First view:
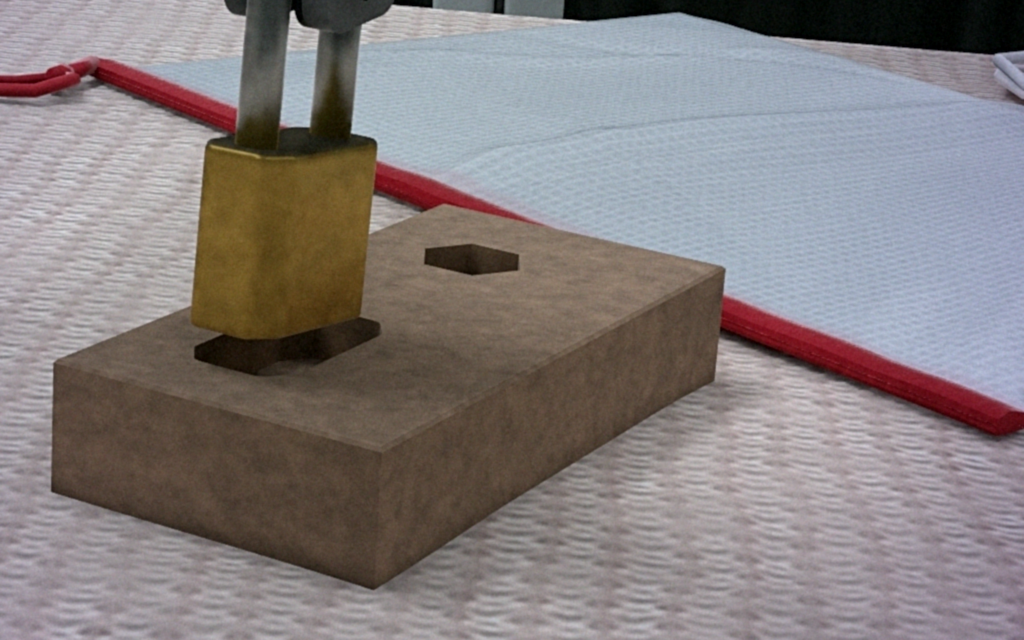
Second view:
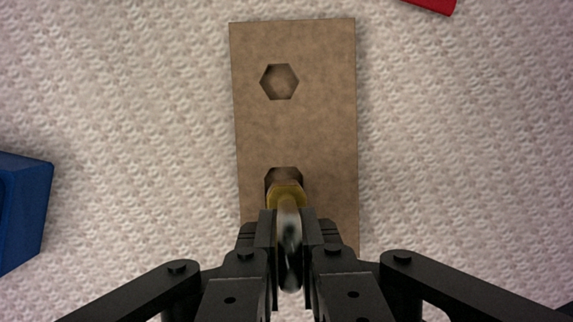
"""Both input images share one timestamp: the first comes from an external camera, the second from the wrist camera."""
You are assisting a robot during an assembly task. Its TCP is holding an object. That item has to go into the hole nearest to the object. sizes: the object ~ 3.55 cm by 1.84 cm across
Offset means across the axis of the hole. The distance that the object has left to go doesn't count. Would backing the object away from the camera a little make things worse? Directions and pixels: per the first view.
No

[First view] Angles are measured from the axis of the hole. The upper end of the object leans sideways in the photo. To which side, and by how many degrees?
Right, 3°

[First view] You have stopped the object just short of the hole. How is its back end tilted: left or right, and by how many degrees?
Right, 3°

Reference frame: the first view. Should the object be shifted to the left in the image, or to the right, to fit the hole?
It should be shifted to the right.

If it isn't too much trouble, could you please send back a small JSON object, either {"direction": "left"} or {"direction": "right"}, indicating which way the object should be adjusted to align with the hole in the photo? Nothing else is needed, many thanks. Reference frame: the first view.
{"direction": "right"}

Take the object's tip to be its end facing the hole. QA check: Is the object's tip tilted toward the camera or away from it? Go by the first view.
The tip is tilted 5° toward the camera.

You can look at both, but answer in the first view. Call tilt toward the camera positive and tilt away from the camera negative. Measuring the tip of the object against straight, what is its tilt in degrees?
+5°
